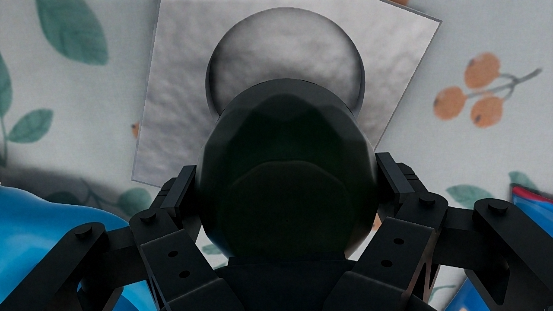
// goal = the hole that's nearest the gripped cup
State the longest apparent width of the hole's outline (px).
160

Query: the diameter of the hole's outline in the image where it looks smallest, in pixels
153

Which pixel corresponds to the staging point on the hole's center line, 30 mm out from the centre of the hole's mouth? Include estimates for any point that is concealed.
(286, 116)

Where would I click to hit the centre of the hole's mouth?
(285, 92)

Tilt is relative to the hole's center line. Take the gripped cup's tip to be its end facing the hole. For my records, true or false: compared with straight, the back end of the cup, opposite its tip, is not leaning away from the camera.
True

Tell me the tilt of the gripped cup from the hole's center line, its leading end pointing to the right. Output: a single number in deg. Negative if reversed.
1

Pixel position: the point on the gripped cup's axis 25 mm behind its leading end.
(286, 174)

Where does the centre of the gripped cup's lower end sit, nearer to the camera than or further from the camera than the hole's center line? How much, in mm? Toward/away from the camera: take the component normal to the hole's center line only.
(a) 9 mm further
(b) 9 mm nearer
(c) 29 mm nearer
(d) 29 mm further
d

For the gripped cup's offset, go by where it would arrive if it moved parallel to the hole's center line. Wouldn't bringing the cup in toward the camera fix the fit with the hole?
Yes

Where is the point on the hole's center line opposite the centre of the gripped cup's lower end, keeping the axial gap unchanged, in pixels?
(285, 102)

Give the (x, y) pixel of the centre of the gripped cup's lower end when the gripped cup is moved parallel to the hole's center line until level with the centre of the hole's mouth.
(286, 143)

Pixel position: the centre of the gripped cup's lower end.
(286, 156)

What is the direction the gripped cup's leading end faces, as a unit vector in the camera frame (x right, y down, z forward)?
[0.03, -0.32, 0.95]
